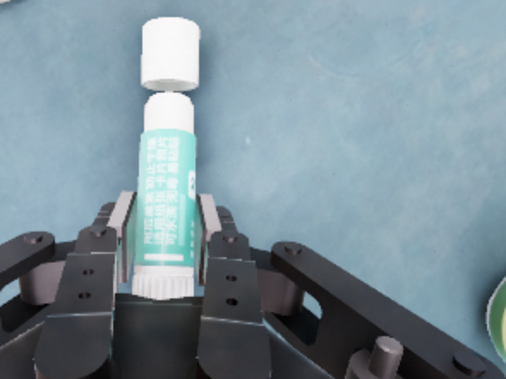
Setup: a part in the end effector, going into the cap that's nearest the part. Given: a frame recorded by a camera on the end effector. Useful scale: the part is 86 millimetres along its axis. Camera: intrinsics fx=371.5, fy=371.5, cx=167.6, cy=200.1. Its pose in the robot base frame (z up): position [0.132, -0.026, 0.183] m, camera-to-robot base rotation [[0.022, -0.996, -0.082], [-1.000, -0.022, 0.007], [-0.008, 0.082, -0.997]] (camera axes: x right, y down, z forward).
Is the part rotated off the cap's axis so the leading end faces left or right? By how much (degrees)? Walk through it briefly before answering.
Leading end at (169, 101)
50 mm back along its center line: (165, 213)
If it were straight, that would be at (167, 214)
The difference has a component of 1.4 px left
At about 2.3 px/mm, that's 1.4 / 2.3 = 0.6 mm
Its tail end leans asin(0.6 / 50) = 1° that way, so its leading end points right
Answer: 1 degree right
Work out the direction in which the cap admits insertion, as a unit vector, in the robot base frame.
[1.00, 0.00, 0.00]
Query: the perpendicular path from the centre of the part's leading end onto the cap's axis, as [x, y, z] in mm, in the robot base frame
[0.0, 0.1, -2.8]
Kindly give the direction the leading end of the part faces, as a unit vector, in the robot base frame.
[0.97, -0.01, -0.26]
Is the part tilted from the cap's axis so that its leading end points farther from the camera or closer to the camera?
Farther
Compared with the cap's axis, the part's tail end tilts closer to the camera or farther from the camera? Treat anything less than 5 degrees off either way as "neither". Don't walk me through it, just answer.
Closer
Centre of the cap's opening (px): (169, 85)
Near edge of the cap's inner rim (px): (169, 79)
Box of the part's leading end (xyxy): [148, 91, 190, 110]
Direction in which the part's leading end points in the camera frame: [0.03, -0.98, 0.18]
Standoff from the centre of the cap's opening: 7.5 mm
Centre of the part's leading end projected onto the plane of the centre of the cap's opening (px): (170, 84)
